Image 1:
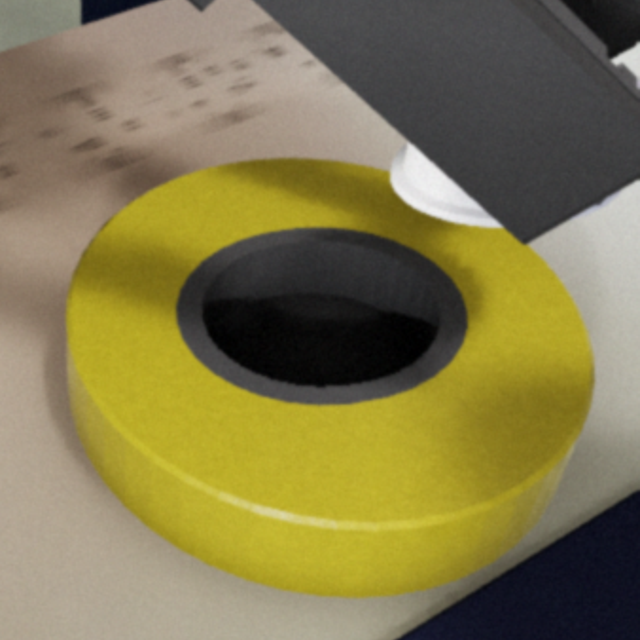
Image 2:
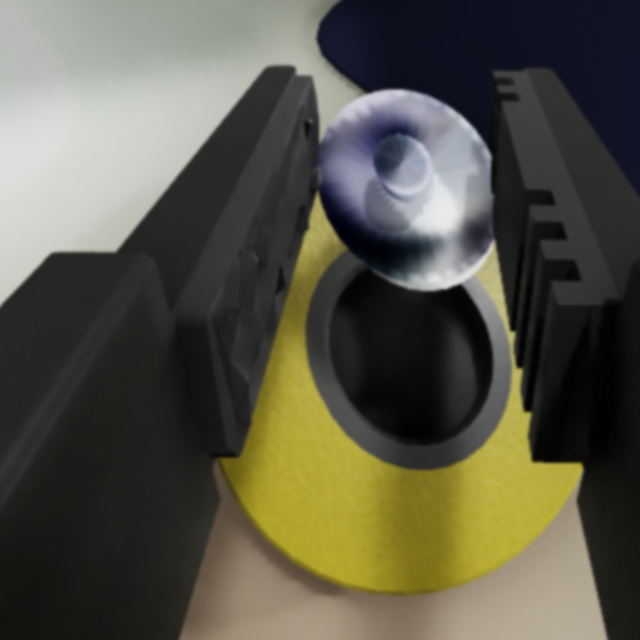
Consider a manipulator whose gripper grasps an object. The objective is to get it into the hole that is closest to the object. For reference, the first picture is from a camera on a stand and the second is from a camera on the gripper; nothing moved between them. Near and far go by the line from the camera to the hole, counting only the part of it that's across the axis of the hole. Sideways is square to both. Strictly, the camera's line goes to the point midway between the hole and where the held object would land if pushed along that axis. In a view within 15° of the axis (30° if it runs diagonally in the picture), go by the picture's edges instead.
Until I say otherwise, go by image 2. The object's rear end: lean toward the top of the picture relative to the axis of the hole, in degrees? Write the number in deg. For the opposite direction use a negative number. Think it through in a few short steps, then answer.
Leading end at (413, 199)
10 mm back along its center line: (411, 185)
If it were straight, that would be at (418, 175)
The difference has a component of 9.4 px toward the bottom of the picture
At about 8.09 px/mm, that's 9.4 / 8.09 = 1.2 mm
Its rear end leans asin(1.2 / 10) = 7° that way, so its leading end points toward the top of the picture
So: -7
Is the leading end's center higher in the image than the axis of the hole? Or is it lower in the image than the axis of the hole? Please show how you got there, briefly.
Leading end at (413, 199), hole at (408, 343)
Gap along the axis ≈ 25.7 mm
Pushed straight in, it lands at (405, 239)
Its miss has a component of 103.2 px toward the top of the picture
Scale that way ≈ 6.13 px/mm
Offset = 103.2 / 6.13 = 16.8 mm
So: higher
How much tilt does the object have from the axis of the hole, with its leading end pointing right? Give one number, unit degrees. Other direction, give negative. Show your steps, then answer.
Leading end at (413, 199)
10 mm back along its center line: (411, 185)
If it were straight, that would be at (418, 175)
The difference has a component of 7.2 px left
At about 8.43 px/mm, that's 7.2 / 8.43 = 0.9 mm
Its rear end leans asin(0.9 / 10) = 5° that way, so its leading end points right
So: 5
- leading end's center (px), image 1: (506, 172)
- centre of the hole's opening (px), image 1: (320, 308)
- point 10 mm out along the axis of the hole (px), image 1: (330, 250)
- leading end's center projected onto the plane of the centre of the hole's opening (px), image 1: (458, 337)
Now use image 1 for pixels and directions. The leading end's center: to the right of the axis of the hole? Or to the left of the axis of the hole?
right
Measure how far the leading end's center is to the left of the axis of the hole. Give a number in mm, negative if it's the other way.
-16.8
